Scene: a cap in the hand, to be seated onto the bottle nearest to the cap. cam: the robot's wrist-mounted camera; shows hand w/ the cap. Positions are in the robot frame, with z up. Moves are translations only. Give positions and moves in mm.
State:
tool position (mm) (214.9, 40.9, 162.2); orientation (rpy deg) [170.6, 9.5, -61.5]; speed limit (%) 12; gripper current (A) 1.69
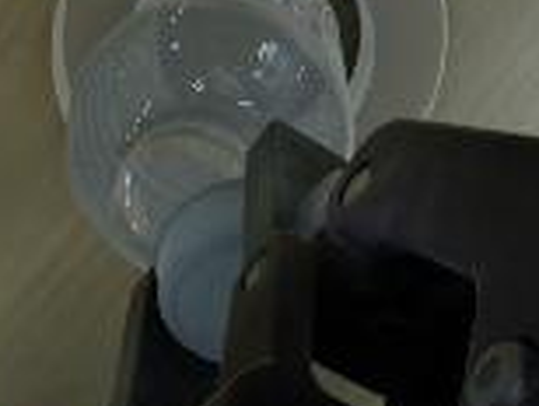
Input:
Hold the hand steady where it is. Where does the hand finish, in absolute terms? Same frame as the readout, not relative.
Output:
(214.9, 40.9, 162.2)
